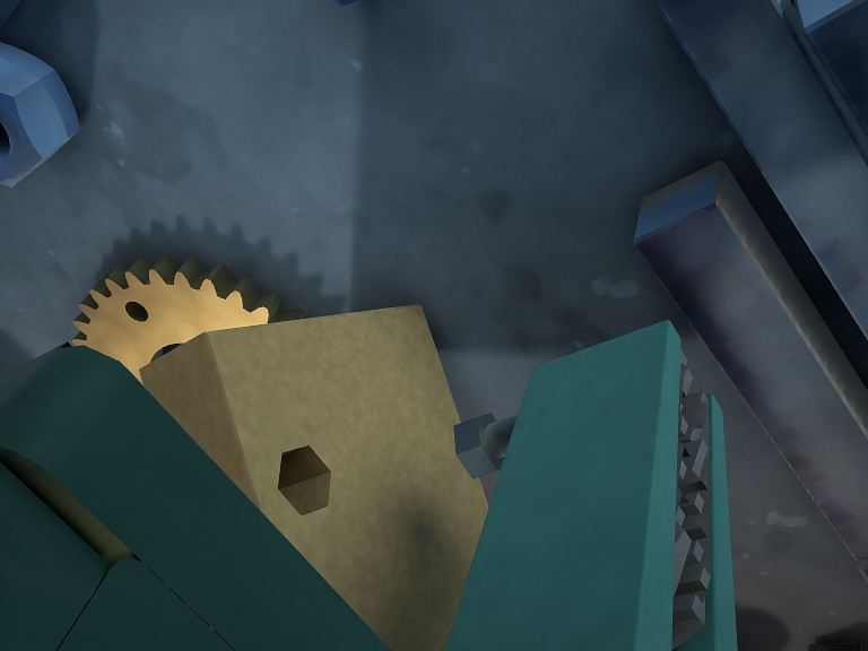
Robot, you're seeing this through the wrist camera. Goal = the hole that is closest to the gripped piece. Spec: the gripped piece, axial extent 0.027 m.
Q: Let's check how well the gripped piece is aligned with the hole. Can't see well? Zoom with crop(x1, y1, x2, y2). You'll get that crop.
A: crop(210, 280, 560, 630)
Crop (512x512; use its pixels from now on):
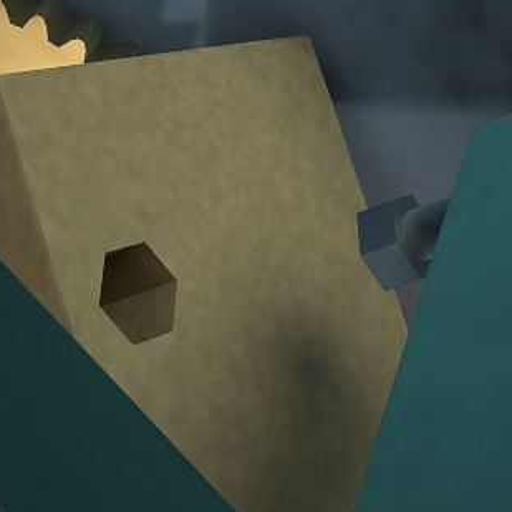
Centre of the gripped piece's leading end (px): (380, 248)
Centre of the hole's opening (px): (139, 292)
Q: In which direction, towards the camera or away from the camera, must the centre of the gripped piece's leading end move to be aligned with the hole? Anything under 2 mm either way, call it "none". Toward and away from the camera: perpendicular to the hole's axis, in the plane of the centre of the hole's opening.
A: Towards
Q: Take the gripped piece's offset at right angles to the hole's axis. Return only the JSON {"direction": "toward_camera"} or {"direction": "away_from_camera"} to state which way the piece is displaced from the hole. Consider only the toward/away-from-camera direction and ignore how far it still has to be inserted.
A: {"direction": "away_from_camera"}
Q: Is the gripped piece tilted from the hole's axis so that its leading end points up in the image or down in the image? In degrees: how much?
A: 2° down
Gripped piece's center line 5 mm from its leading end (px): (416, 235)
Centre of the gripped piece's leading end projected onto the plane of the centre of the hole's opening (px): (227, 298)
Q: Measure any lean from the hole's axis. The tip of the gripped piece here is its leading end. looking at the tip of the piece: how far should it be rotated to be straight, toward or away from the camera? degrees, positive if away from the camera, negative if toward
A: +11°
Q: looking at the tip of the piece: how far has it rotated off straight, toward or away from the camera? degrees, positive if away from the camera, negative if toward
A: -11°
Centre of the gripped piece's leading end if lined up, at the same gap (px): (294, 238)
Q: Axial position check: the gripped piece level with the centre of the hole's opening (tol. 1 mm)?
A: No
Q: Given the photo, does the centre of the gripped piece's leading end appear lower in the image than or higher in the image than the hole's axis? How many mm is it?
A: 4.2 mm lower
